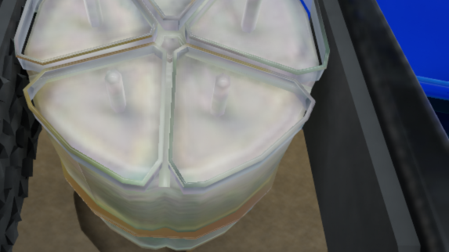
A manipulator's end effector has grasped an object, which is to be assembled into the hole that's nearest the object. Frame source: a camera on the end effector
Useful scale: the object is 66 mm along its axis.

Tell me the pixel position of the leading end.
[170, 158]
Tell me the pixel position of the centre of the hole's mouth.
[145, 196]
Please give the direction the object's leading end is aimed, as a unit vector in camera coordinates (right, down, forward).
[0.03, 0.37, 0.93]
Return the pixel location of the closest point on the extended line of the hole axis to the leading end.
[197, 144]
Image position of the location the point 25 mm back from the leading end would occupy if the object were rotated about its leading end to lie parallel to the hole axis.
[205, 120]
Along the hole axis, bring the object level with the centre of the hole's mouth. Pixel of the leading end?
[123, 207]
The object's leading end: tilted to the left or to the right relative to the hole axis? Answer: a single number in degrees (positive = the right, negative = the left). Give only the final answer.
14
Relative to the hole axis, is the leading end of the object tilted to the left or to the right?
right
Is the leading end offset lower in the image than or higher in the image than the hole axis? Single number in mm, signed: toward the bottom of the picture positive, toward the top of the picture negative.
3.3
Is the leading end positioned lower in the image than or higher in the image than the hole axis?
lower
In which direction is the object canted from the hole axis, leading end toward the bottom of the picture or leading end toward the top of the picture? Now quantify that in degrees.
0 degrees
